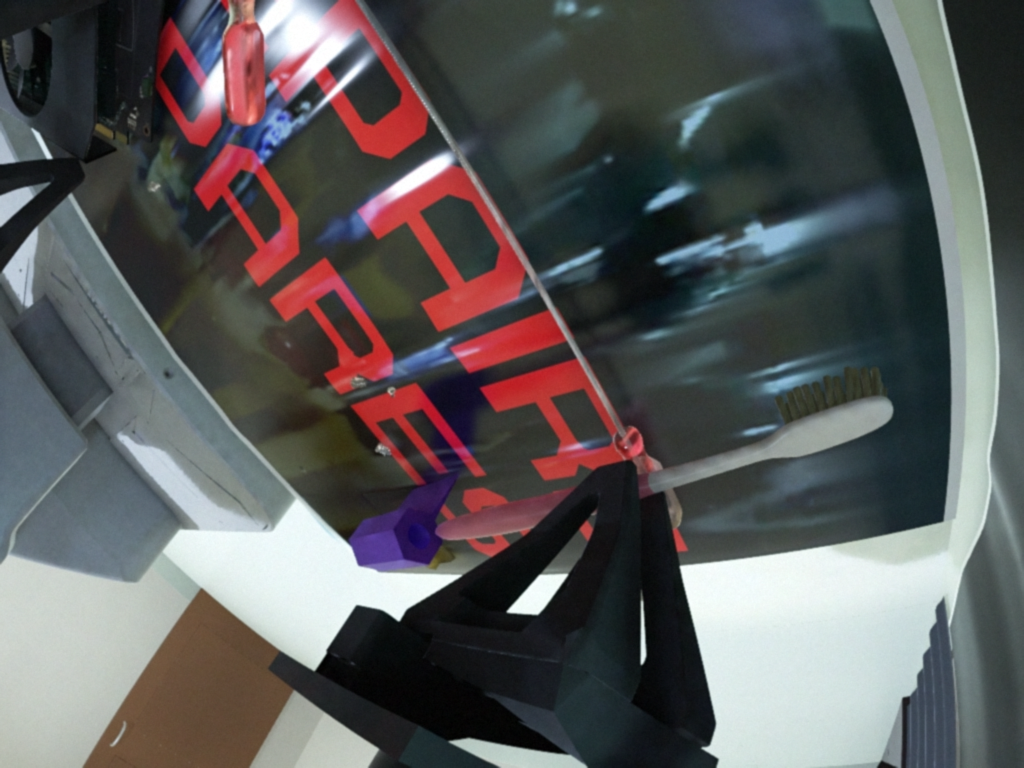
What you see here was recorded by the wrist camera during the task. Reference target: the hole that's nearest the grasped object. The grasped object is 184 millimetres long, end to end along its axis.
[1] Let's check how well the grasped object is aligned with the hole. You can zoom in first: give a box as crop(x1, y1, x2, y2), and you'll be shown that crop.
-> crop(390, 470, 510, 590)
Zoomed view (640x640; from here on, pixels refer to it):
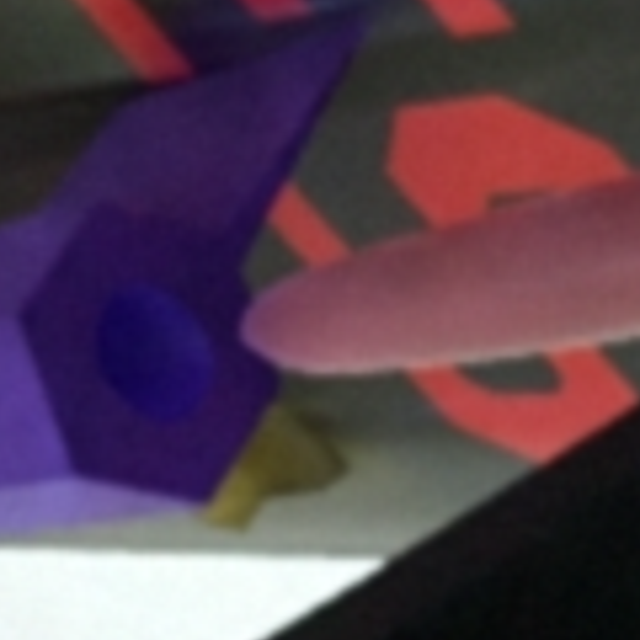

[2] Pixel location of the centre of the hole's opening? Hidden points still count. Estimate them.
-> (154, 353)

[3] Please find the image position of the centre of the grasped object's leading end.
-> (254, 334)

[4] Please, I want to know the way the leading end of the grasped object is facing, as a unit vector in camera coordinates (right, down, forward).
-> [-0.69, 0.34, 0.65]

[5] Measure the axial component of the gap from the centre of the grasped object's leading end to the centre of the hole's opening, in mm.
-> 9 mm

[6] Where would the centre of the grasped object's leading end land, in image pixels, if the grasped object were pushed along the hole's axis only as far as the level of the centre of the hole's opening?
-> (195, 347)

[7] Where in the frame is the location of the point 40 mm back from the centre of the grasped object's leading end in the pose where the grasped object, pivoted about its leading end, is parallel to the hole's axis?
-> (583, 258)

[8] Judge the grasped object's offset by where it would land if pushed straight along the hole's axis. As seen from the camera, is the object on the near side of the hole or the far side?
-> far

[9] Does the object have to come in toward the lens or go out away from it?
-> in

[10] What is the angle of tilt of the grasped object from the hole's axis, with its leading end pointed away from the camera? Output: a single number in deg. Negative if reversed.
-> 2

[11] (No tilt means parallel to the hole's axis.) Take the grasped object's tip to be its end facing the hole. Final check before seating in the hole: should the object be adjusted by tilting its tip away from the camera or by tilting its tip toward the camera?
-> It should be adjusted by tilting its tip 2° toward the camera.
